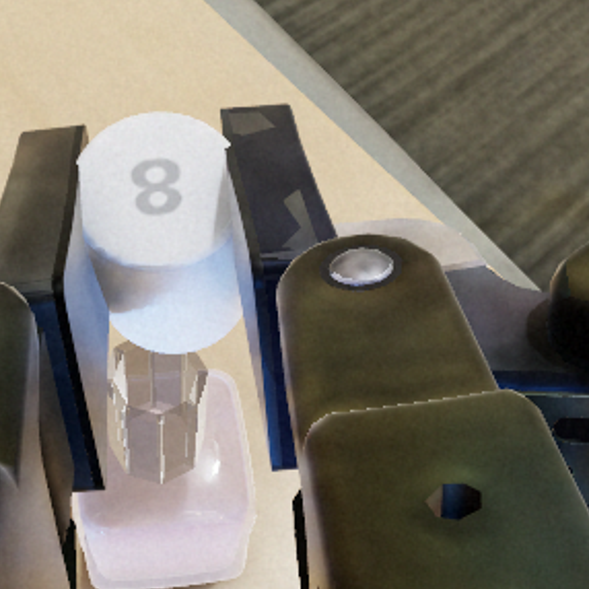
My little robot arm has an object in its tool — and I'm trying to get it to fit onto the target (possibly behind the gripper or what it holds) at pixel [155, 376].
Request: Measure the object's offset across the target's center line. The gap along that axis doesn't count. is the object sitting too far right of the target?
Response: yes
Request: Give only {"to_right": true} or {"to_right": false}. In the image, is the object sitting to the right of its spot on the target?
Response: {"to_right": true}
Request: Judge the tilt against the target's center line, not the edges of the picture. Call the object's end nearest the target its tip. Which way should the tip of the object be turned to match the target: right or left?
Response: Left
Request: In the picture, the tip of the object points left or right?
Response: right
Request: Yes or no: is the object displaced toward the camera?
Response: No
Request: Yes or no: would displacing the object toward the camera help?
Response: Yes
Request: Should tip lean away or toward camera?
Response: toward
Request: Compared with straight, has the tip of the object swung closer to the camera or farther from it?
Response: farther
